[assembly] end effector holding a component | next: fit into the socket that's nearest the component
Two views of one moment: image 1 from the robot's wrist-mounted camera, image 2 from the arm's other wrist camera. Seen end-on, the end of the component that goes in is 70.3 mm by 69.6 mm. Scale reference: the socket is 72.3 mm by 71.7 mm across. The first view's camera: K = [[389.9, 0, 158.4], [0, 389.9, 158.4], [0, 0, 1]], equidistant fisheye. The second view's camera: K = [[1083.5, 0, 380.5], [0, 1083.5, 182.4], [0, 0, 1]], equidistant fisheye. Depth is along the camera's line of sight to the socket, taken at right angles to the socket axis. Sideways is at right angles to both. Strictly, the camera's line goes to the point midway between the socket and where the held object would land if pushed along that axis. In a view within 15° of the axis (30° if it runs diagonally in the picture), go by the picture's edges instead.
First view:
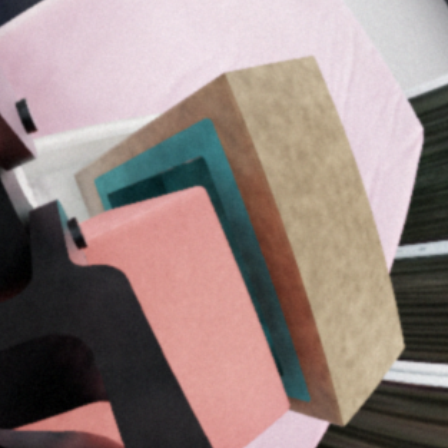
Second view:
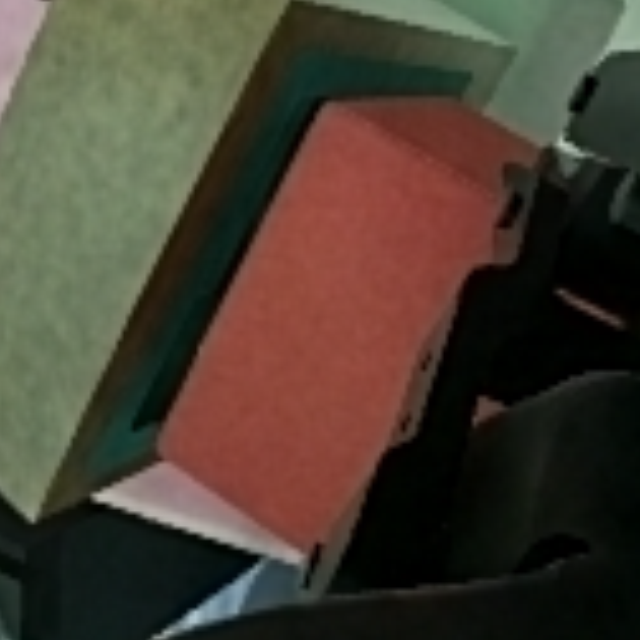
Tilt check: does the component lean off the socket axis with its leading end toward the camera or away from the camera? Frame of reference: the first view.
toward

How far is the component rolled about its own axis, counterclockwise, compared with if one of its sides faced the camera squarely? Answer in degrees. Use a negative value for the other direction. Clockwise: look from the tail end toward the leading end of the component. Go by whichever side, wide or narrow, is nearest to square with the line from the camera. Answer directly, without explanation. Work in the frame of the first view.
-20

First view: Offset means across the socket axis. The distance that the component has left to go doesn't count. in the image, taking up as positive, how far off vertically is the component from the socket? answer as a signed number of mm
-8 mm

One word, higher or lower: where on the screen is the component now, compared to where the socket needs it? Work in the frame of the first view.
lower

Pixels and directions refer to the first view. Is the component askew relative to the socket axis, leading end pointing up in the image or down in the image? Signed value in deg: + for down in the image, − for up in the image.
-1

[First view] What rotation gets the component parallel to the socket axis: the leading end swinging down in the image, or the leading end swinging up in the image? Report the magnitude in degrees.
down, 1°

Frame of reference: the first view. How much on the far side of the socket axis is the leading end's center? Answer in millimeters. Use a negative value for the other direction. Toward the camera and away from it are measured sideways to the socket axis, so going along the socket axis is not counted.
-8

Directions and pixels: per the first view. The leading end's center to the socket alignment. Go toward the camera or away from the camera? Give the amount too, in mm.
away, 8 mm
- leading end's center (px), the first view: (188, 296)
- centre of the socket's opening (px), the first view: (180, 274)
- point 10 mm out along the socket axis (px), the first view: (157, 286)
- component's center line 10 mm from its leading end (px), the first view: (163, 310)
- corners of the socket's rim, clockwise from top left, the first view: (106, 194), (203, 154), (284, 377), (166, 341)
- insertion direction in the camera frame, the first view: [0.80, -0.29, 0.52]
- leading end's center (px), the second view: (311, 254)
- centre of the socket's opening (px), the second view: (300, 254)
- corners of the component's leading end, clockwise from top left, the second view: (320, 96), (446, 93), (306, 358), (147, 450)
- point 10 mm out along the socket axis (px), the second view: (339, 282)
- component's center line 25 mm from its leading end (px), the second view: (421, 324)
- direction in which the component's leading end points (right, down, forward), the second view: [-0.83, -0.50, 0.25]
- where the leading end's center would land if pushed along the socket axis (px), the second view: (289, 238)
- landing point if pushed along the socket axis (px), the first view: (201, 288)
